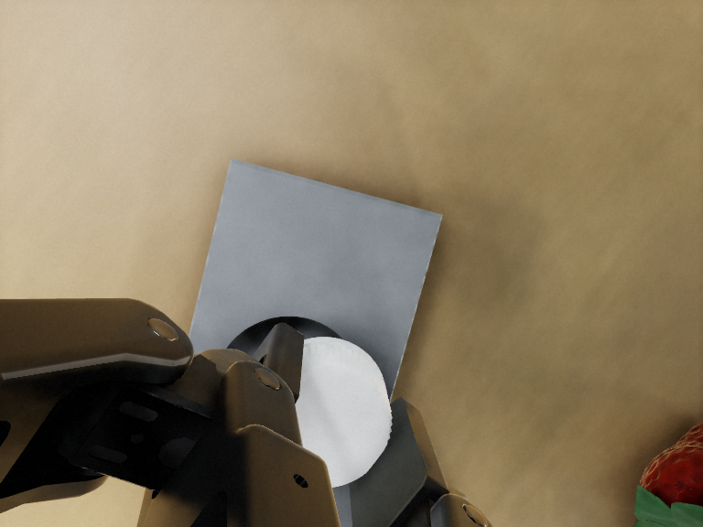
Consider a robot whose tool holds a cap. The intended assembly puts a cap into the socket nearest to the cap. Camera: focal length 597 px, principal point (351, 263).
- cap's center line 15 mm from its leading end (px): (324, 424)

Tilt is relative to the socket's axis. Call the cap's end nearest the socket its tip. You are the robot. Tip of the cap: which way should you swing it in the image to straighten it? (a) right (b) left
b

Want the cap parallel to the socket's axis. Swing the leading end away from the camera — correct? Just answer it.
yes

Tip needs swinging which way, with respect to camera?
Away from the camera.
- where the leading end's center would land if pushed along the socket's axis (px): (322, 394)
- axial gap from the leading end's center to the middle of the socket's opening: 1.8 mm
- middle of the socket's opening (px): (288, 388)
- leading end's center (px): (323, 397)

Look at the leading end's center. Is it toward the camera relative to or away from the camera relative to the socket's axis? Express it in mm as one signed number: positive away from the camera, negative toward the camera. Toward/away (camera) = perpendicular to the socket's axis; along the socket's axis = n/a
2.9

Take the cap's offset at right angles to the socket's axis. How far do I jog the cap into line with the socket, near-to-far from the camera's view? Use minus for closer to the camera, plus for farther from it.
-2.9 mm

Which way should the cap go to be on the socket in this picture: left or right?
left

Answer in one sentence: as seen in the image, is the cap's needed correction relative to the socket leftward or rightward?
Its needed correction is leftward.
